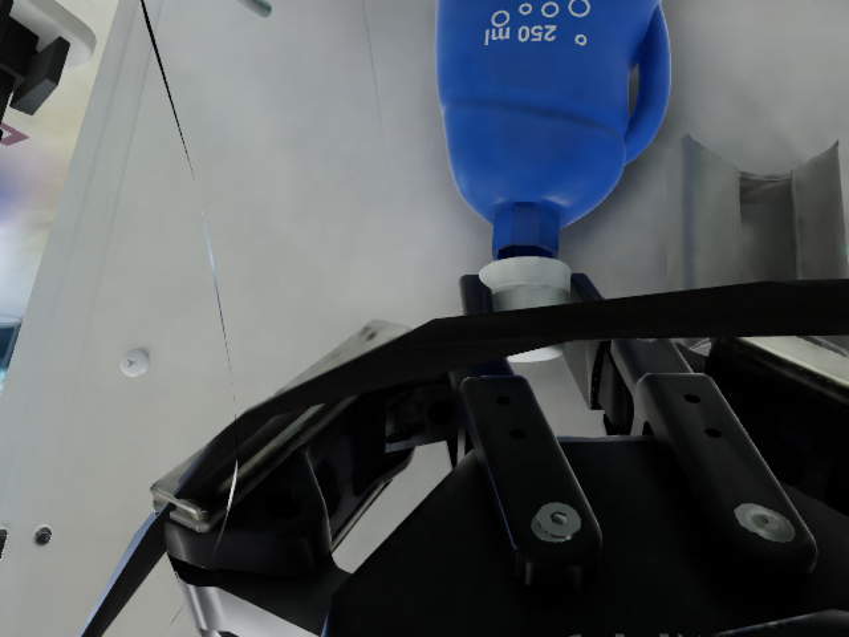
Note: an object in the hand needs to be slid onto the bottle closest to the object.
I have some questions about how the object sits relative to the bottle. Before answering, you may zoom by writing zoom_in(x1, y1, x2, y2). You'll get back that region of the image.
zoom_in(410, 190, 620, 400)
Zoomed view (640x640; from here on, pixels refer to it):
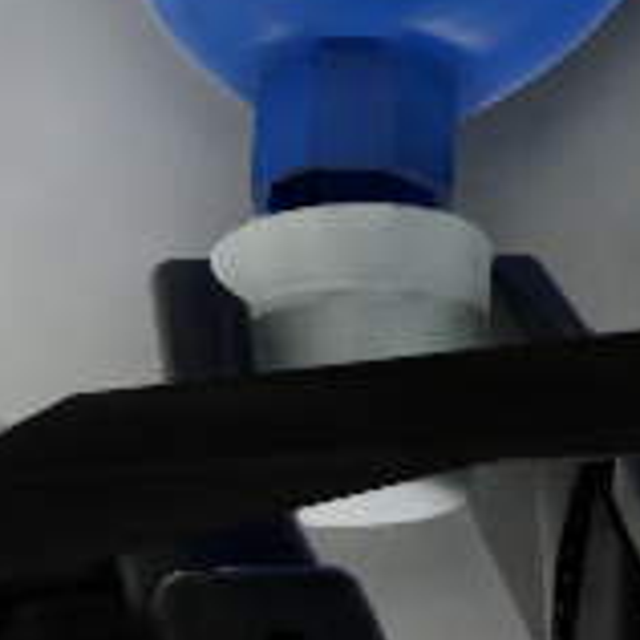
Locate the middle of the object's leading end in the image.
(348, 251)
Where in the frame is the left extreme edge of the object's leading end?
(208, 258)
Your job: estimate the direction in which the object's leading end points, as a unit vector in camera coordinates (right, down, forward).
[-0.01, -0.96, 0.27]
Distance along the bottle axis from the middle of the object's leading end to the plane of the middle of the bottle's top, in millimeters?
7.4 mm
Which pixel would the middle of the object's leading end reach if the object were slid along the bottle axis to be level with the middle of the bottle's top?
(353, 175)
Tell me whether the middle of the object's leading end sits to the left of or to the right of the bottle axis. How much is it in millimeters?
right, 0.2 mm
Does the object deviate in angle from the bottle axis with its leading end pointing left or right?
left
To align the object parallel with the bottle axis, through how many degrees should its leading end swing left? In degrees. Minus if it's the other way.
-6
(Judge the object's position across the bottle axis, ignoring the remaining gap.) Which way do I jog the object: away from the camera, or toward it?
away
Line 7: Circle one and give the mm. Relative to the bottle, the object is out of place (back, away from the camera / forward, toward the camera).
Forward, toward the camera, 6.5 mm
